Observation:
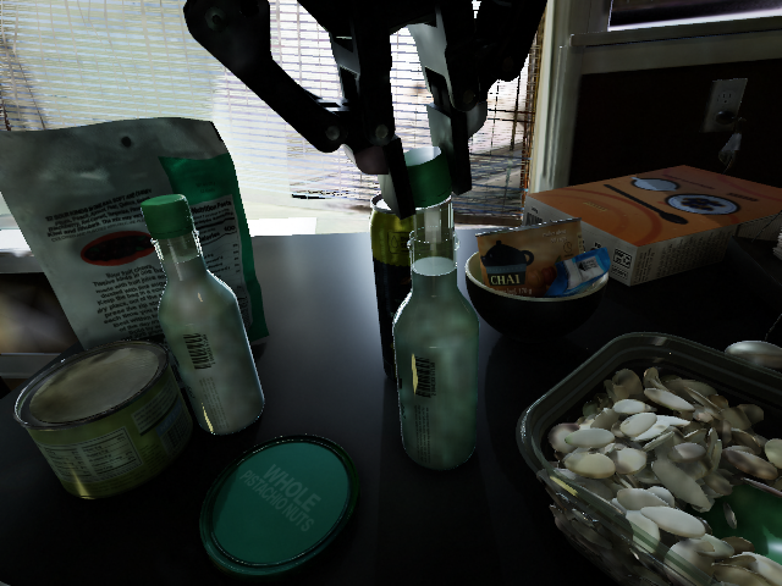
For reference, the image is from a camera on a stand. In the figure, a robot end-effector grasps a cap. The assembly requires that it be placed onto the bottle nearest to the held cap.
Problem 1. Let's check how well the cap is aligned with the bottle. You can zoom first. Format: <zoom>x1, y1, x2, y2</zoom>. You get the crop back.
<zoom>340, 140, 470, 270</zoom>
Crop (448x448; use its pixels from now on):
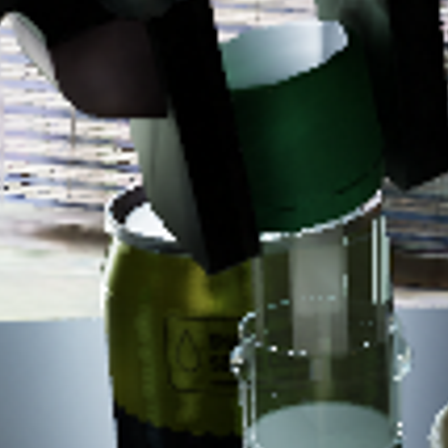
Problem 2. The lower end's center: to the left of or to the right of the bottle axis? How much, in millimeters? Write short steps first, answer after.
Lower end at (297, 192), bottle at (317, 226)
Gap along the axis ≈ 5.9 mm
Pushed straight on, it lands at (299, 235)
Its miss has a component of 18.4 px to the left
Scale that way ≈ 7.11 px/mm
Offset = 18.4 / 7.11 = 2.6 mm
Final answer: left, 2.6 mm
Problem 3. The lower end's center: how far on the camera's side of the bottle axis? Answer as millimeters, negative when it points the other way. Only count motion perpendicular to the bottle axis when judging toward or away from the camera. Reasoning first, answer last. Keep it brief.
Lower end at (297, 192), bottle at (317, 226)
Gap along the axis ≈ 5.9 mm
Pushed straight on, it lands at (299, 235)
Its miss has a component of 7.4 px nearer to the camera
Scale that way ≈ 2.14 px/mm
Offset = 7.4 / 2.14 = 3.5 mm
Final answer: 3.5
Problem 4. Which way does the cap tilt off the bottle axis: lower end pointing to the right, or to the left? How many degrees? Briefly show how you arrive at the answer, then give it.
Lower end at (297, 192)
10 mm back along its center line: (282, 124)
If it were straight, that would be at (295, 119)
The difference has a component of 12.9 px to the left
At about 7.45 px/mm, that's 12.9 / 7.45 = 1.7 mm
Its rear end leans asin(1.7 / 10) = 10° that way, so its lower end points to the right
Final answer: right, 10 deg
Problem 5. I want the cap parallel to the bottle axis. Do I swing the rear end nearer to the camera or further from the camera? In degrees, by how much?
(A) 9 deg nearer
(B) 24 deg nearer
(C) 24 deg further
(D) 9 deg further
D
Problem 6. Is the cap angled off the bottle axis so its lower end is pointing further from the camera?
yes
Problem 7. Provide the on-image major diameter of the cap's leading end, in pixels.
179 px
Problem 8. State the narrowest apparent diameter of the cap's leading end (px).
75 px
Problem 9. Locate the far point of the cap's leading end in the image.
(294, 156)
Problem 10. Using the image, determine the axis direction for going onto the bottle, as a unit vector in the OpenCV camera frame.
[0.07, 0.88, 0.47]
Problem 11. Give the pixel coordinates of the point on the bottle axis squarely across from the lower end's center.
(316, 185)
